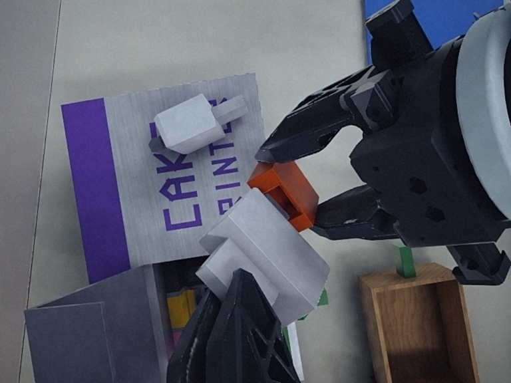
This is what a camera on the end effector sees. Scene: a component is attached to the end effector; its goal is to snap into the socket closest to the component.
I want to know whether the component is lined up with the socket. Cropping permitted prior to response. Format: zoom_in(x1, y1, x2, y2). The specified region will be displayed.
zoom_in(220, 160, 370, 310)
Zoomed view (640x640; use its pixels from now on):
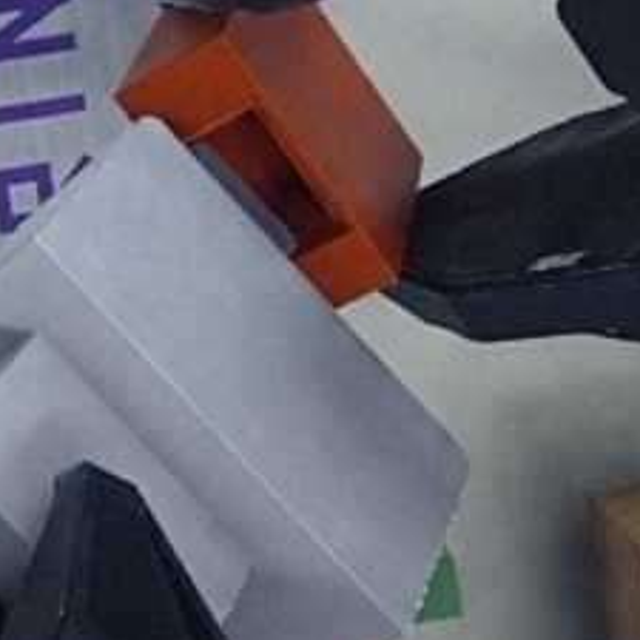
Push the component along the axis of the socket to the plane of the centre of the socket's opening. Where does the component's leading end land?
(239, 182)
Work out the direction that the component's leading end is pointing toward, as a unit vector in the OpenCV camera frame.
[0.35, -0.38, 0.85]
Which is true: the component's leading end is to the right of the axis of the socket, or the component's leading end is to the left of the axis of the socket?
left
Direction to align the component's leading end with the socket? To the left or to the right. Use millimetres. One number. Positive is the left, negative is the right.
-1.8
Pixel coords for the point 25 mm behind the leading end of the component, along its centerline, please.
(143, 318)
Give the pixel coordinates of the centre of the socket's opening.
(256, 187)
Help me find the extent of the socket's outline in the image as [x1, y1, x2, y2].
[170, 102, 342, 268]
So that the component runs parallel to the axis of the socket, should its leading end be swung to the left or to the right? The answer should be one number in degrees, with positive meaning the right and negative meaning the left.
-8
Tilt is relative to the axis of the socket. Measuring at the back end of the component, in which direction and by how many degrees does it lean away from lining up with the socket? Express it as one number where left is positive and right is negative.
+8°
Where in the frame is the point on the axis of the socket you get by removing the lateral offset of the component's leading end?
(249, 206)
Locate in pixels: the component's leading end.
(231, 201)
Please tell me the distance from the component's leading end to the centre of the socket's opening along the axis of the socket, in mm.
3.9
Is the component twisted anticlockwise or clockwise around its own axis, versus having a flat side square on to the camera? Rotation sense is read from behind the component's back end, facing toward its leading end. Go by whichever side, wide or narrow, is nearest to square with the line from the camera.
clockwise
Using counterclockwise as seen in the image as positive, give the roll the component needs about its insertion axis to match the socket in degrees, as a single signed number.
-11
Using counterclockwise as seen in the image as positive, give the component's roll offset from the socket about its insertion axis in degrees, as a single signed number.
11
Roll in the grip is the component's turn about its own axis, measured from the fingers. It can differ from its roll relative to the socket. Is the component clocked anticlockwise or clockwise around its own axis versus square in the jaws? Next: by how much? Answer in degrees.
6° anticlockwise
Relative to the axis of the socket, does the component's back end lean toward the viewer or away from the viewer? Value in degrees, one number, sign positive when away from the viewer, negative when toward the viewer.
-1
